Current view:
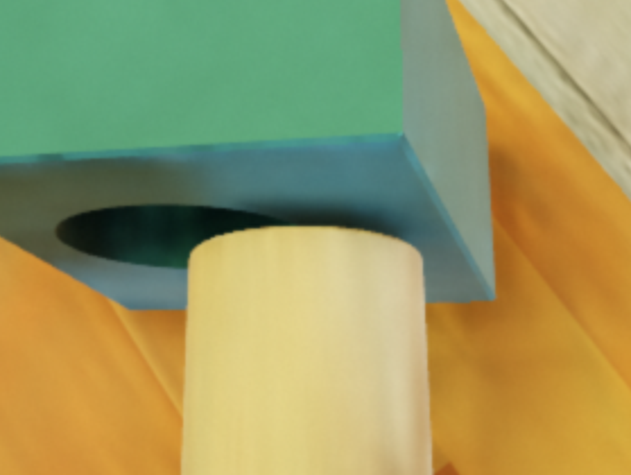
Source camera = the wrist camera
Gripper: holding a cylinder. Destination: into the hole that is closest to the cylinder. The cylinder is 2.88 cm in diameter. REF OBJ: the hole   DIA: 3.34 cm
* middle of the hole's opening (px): [184, 239]
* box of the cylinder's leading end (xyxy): [189, 223, 421, 283]
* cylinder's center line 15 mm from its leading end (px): [305, 381]
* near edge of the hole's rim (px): [180, 204]
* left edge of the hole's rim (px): [55, 235]
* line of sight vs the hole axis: 76.2°
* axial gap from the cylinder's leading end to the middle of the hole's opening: 2.9 mm
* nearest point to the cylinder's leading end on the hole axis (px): [183, 262]
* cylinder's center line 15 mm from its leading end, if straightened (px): [303, 381]
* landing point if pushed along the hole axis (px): [305, 232]
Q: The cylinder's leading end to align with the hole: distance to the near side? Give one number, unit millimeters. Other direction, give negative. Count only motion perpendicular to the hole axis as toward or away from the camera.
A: -5.8
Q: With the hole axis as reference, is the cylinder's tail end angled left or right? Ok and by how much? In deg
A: 0.9° right
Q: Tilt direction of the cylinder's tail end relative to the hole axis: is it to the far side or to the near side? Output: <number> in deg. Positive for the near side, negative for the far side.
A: 1.1
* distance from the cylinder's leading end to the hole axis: 16.4 mm
